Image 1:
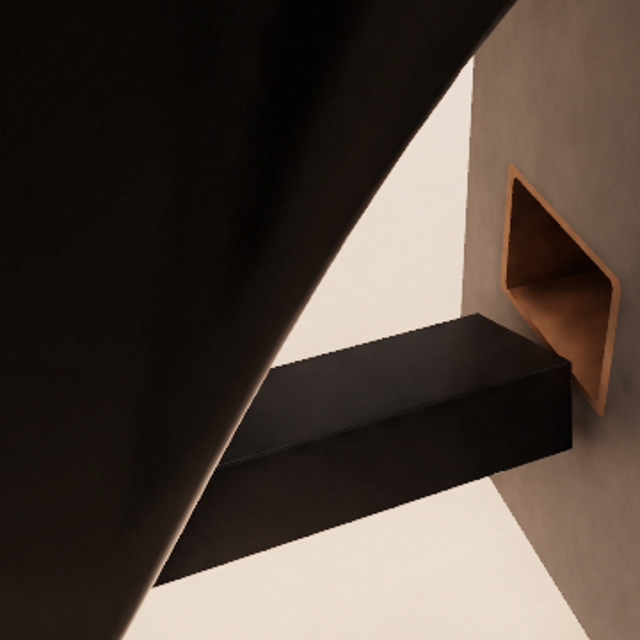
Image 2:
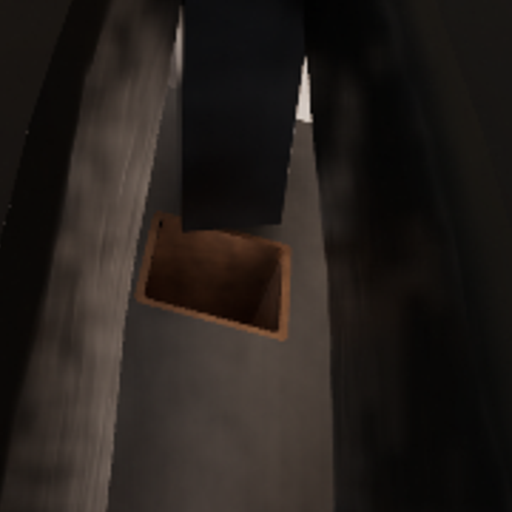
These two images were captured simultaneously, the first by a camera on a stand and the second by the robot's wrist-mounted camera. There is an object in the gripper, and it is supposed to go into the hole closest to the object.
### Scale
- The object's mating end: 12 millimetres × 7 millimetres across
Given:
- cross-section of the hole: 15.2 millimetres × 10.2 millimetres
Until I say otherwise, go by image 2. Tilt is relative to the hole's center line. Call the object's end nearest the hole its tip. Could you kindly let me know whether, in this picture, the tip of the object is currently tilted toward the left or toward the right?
The tip is tilted toward the right.

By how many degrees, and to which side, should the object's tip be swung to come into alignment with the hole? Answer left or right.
9 degrees, left

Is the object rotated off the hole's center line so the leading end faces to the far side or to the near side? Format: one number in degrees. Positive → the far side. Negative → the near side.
6

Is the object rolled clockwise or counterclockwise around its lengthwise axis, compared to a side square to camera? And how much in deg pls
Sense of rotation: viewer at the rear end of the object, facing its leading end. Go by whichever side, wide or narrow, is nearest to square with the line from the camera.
Counterclockwise, 11°

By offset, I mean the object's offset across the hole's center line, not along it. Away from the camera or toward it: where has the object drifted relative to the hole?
Away from it

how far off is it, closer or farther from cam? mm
farther, 7.9 mm

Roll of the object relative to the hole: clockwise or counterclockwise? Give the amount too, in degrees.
Counterclockwise, 15°

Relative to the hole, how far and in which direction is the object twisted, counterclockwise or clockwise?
It's twisted 15° counterclockwise.
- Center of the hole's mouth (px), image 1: x=553, y=285
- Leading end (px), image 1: x=524, y=377
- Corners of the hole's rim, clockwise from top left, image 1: x=513, y=174, x=613, y=283, x=597, y=404, x=505, y=287
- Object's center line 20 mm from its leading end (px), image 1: x=283, y=449
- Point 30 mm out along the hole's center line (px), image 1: x=138, y=371
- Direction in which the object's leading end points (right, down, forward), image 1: [0.89, -0.21, 0.42]
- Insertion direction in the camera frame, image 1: [0.95, -0.18, 0.25]
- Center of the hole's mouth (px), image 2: x=216, y=271
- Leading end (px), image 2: x=228, y=203
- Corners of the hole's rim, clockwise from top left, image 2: x=160, y=216, x=283, y=248, x=279, y=333, x=143, y=297
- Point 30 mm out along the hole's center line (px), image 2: x=282, y=90
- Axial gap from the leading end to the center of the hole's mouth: 1.7 mm
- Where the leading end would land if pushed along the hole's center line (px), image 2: x=225, y=211
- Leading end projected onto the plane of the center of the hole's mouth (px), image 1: x=544, y=373

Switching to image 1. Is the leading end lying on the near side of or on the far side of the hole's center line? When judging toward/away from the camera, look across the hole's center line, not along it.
Far side
